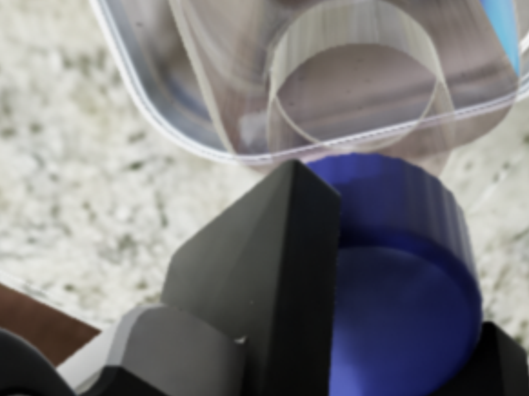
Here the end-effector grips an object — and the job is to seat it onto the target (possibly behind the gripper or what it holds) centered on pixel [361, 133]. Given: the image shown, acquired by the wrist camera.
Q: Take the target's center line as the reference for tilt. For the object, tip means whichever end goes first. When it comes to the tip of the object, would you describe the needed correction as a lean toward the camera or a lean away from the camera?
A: Away
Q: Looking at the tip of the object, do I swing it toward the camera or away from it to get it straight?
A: Away
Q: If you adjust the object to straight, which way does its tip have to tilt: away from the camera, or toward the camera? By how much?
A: Away from the camera, 4.9 degrees
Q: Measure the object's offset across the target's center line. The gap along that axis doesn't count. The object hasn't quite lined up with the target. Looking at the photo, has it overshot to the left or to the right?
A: It has overshot to the left.
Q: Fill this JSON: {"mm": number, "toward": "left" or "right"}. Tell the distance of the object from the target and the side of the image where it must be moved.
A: {"mm": 2.1, "toward": "right"}
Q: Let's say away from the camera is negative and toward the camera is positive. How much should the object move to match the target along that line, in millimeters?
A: +13.3 mm
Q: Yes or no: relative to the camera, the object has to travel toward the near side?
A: Yes
